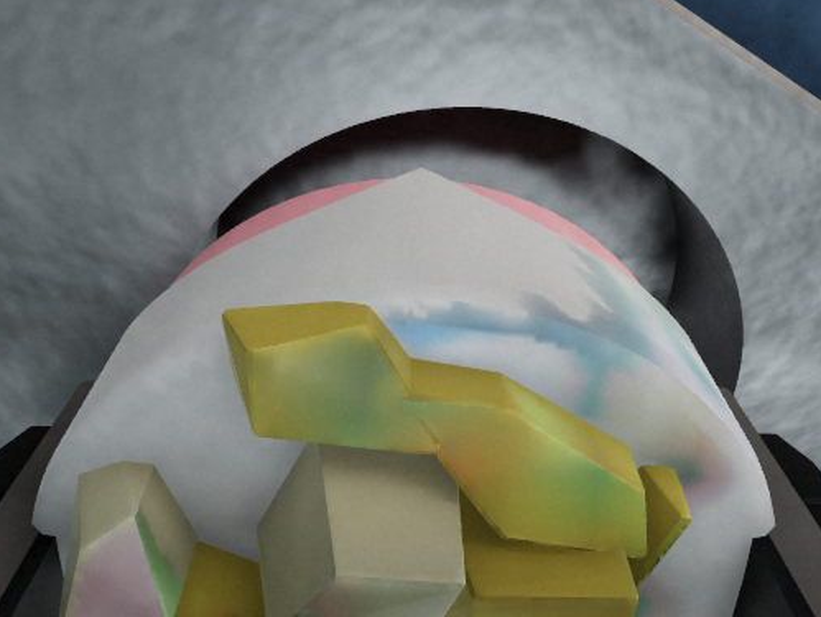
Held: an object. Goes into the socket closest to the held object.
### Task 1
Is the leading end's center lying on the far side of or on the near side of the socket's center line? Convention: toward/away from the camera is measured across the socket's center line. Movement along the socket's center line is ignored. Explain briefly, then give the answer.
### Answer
Leading end at (407, 418), socket at (457, 380)
Gap along the axis ≈ 0.9 mm
Pushed straight in, it lands at (407, 413)
Its miss has a component of 30.6 px to the far side
Scale that way ≈ 6.27 px/mm
Offset = 30.6 / 6.27 = 4.9 mm
=> Far side

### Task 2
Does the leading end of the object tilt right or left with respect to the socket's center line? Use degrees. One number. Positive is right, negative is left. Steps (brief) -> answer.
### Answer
Leading end at (407, 418)
20 mm back along its center line: (407, 543)
If it were straight, that would be at (408, 545)
The difference has a component of 0.6 px left
At about 9.57 px/mm, that's 0.6 / 9.57 = 0.1 mm
Its rear end leans asin(0.1 / 20) = 0° that way
=> 0

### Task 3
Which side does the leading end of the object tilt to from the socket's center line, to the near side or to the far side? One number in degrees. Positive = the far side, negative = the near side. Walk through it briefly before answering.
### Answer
Leading end at (407, 418)
20 mm back along its center line: (407, 543)
If it were straight, that would be at (408, 545)
The difference has a component of 1.6 px to the near side
At about 6.85 px/mm, that's 1.6 / 6.85 = 0.2 mm
Its rear end leans asin(0.2 / 20) = 1° that way, so its leading end points to the far side
=> 1

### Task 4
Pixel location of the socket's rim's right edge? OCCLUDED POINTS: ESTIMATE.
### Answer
(740, 365)

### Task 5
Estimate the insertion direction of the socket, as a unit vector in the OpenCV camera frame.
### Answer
[-0.03, -0.44, 0.90]

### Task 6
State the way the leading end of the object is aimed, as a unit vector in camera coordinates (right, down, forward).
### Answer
[-0.02, -0.43, 0.90]
